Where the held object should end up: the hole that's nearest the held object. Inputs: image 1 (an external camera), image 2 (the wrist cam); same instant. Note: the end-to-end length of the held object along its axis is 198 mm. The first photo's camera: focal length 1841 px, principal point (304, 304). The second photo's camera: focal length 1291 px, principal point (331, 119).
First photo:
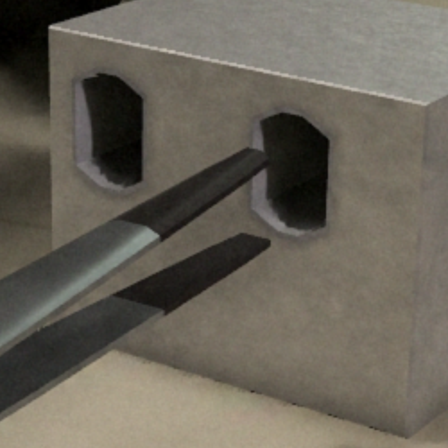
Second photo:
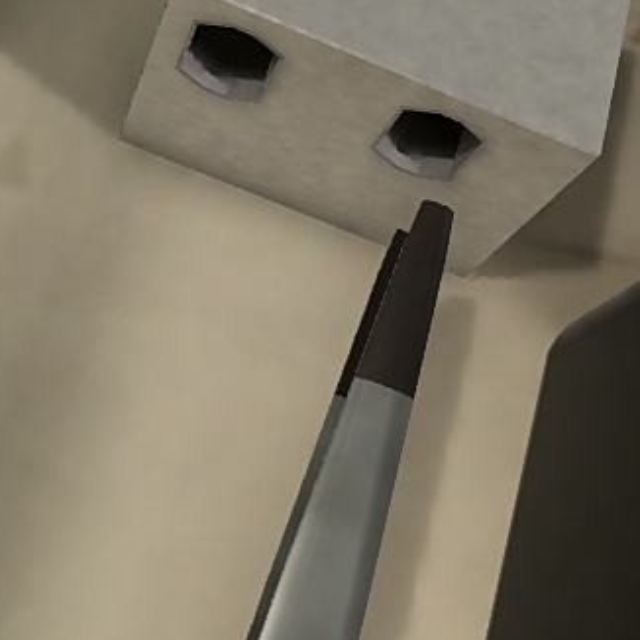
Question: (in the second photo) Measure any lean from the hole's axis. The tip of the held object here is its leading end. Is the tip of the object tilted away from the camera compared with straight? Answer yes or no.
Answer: no
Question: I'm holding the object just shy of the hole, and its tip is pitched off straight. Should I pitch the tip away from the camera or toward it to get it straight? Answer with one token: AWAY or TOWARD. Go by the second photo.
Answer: AWAY
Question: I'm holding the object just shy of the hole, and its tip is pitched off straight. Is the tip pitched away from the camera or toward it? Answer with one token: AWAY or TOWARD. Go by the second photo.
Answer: TOWARD
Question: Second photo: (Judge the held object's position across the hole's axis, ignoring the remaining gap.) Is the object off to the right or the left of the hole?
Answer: It's off to the right.
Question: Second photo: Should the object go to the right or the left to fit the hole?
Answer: It should go to the left.
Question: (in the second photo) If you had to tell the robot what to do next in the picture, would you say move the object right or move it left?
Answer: I'd say move it left.
